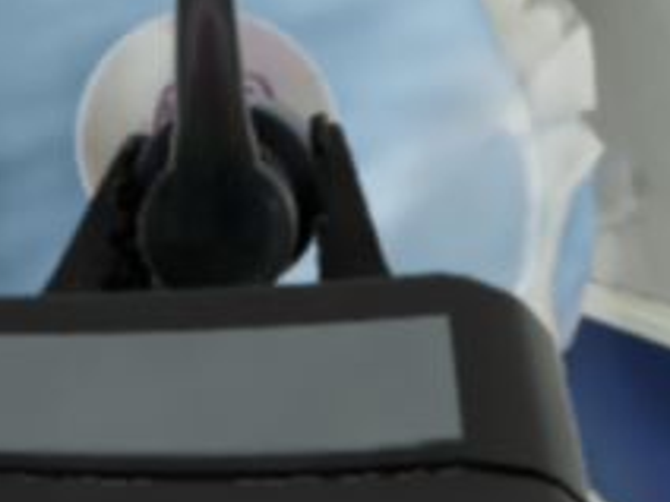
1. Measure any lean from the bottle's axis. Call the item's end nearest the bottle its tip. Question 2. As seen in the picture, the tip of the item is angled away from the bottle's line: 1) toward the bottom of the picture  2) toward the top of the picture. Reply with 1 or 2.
2

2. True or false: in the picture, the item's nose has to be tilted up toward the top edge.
False

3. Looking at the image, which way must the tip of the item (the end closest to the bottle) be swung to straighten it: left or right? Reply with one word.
left

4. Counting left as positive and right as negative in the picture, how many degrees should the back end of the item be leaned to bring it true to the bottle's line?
-12°

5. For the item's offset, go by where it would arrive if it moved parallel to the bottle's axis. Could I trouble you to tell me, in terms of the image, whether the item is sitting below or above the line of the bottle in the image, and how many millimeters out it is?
Below, 8.8 mm

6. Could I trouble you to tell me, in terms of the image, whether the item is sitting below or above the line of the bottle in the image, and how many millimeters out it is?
Below, 8.8 mm

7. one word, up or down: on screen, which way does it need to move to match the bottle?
up

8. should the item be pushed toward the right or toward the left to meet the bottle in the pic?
toward the left

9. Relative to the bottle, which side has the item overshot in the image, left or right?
Right
